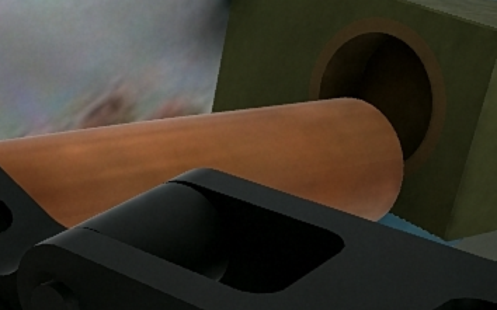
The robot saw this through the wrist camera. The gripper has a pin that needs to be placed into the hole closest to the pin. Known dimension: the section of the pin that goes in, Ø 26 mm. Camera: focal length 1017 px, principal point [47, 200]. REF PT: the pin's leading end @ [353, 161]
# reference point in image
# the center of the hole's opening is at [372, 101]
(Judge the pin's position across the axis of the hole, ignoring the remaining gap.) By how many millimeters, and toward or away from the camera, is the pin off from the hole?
6.6 mm toward the camera.

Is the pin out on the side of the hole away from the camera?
No

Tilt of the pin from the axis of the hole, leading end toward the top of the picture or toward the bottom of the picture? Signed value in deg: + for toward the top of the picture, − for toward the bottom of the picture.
+1
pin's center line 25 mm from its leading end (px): [261, 177]
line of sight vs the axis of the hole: 40 degrees
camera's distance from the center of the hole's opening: 22.5 cm
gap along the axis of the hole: 15.2 mm
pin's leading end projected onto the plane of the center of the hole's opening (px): [404, 153]
